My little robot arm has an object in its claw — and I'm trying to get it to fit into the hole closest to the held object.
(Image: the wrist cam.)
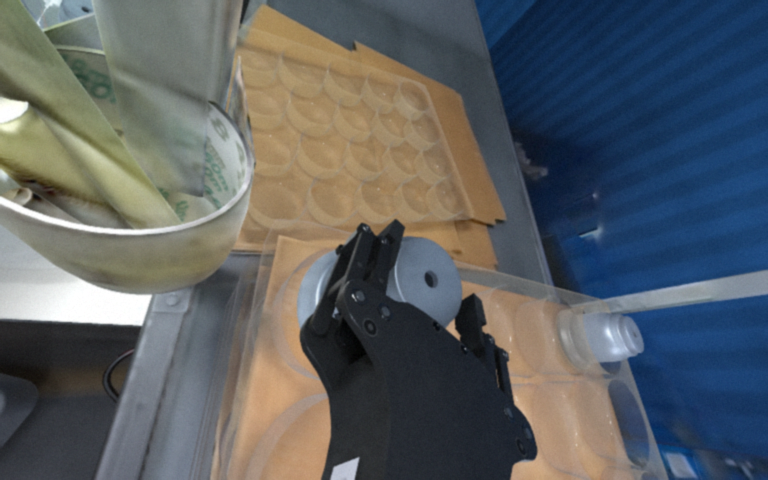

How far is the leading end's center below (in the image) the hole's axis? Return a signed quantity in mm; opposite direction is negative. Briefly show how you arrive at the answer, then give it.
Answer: Leading end at (356, 306), hole at (350, 309)
Gap along the axis ≈ 1.7 mm
Pushed straight in, it lands at (355, 307)
Its miss has a component of 0.4 px up in the image
Scale that way ≈ 1.35 px/mm
Offset = 0.4 / 1.35 = 0.3 mm
So: -0.3
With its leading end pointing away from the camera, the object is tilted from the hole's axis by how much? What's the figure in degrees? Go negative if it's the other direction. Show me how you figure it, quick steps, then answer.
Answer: Leading end at (356, 306)
50 mm back along its center line: (395, 292)
If it were straight, that would be at (394, 292)
The difference has a component of 1.2 px away from the camera
At about 1.27 px/mm, that's 1.2 / 1.27 = 0.9 mm
Its back end leans asin(0.9 / 50) = 1° that way, so its leading end points towards the camera
So: -1
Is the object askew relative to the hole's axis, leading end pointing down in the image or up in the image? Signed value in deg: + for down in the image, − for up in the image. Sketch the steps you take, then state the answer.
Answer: Leading end at (356, 306)
50 mm back along its center line: (395, 292)
If it were straight, that would be at (394, 292)
The difference has a component of 0.0 px down in the image
At about 1.64 px/mm, that's 0.0 / 1.64 = 0.0 mm
Its back end leans asin(0.0 / 50) = 0° that way
So: 0
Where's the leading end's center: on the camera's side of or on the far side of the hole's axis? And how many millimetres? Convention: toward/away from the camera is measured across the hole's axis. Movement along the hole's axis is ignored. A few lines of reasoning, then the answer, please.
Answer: Leading end at (356, 306), hole at (350, 309)
Gap along the axis ≈ 1.7 mm
Pushed straight in, it lands at (355, 307)
Its miss has a component of 5.3 px away from the camera
Scale that way ≈ 1.18 px/mm
Offset = 5.3 / 1.18 = 4.5 mm
So: 4.5 mm to the far side
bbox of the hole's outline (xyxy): [281, 245, 404, 385]
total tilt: 1 deg
